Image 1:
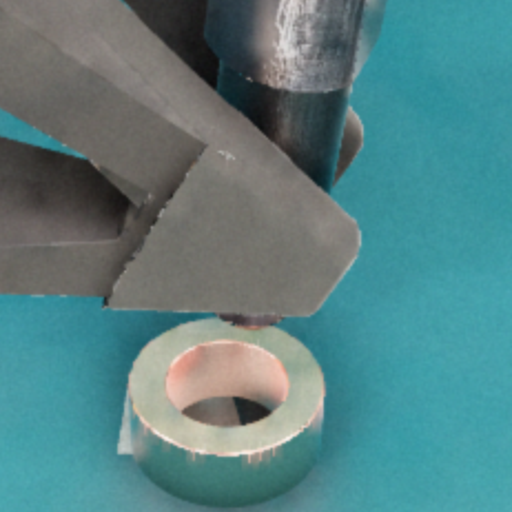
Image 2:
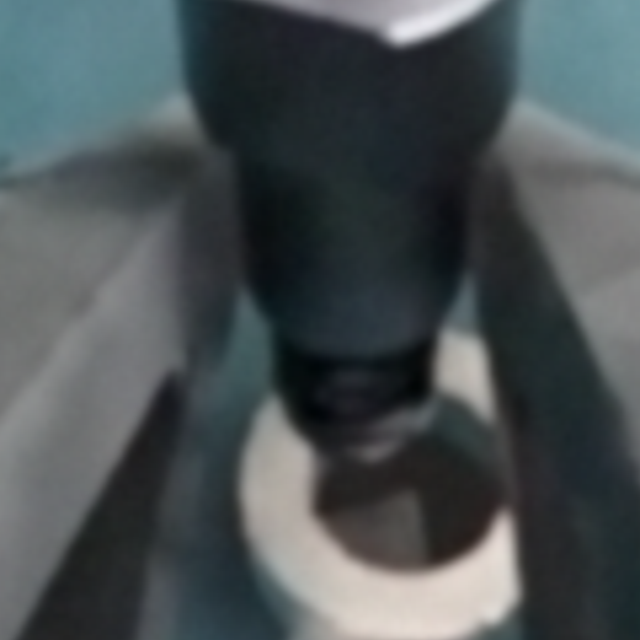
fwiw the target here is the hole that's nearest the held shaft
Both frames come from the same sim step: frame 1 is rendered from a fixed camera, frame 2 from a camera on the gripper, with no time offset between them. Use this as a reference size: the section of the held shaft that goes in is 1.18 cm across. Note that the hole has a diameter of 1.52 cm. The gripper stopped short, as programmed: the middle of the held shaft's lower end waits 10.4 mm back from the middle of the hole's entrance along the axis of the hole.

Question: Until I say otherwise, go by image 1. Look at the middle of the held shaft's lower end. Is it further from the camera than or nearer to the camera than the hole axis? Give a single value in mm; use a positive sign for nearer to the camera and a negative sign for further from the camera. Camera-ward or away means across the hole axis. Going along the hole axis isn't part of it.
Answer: -3.6
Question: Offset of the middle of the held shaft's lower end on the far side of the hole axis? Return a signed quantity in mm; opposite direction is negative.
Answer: 3.6
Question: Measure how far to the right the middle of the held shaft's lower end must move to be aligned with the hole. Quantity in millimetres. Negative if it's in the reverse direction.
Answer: -2.2
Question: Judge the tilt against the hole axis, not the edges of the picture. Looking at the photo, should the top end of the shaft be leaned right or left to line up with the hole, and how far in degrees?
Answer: Left, 6°
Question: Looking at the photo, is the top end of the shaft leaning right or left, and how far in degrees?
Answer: Right, 6°
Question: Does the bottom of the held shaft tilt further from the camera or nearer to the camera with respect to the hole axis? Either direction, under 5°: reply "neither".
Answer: neither
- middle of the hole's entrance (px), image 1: [226, 383]
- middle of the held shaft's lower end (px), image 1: [245, 304]
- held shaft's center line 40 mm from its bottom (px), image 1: [289, 38]
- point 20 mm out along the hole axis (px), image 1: [227, 264]
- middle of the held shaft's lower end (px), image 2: [358, 398]
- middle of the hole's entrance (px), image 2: [408, 477]
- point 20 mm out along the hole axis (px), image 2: [411, 371]
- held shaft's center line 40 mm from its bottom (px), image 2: [354, 63]
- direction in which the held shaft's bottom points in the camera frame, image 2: [-0.05, 0.57, 0.82]
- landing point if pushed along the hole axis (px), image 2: [359, 452]
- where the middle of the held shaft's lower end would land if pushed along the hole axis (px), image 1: [244, 363]
